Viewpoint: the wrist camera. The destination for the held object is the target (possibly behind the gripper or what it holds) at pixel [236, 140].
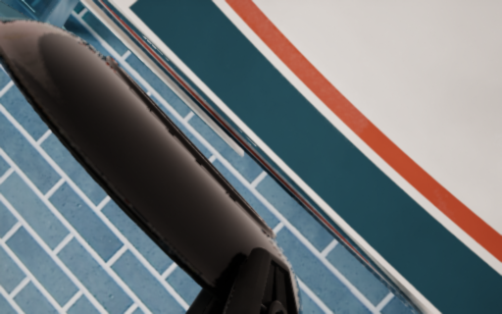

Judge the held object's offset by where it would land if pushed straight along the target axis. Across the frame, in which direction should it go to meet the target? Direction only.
right

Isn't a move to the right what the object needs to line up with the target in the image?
Yes

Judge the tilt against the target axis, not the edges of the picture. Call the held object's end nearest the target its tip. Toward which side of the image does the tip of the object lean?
Right

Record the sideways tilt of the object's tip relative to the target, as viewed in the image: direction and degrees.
Right, 3°

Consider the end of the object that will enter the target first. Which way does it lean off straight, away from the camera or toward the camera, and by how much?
Away from the camera, 3°
